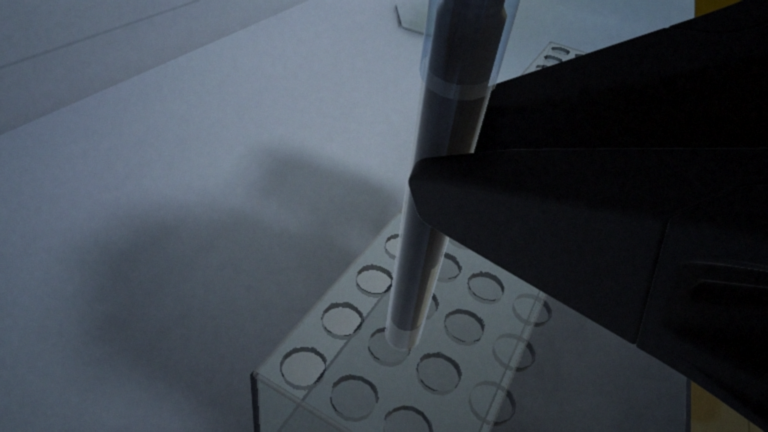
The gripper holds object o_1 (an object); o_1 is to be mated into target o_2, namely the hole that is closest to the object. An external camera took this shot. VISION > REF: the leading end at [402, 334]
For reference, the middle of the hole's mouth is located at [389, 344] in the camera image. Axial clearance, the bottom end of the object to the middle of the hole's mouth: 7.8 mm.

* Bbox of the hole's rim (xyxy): [368, 327, 409, 362]
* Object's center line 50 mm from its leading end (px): [425, 228]
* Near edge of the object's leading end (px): [399, 350]
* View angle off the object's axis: 23.4°
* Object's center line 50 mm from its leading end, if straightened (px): [438, 188]
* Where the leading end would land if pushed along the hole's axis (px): [398, 350]
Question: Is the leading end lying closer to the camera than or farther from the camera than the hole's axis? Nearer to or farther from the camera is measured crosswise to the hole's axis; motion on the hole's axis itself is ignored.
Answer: Closer
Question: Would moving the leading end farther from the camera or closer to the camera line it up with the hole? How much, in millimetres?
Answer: Farther, 1.3 mm
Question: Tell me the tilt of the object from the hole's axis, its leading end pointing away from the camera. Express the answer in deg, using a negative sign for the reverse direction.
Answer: 13.3
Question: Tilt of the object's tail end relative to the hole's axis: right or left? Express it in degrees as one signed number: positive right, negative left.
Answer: -0.9
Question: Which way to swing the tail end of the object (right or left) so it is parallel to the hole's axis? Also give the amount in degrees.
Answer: Right, 0.9°
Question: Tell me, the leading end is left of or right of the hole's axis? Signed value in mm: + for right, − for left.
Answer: 3.0
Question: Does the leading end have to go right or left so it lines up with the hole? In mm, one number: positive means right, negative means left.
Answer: -3.0
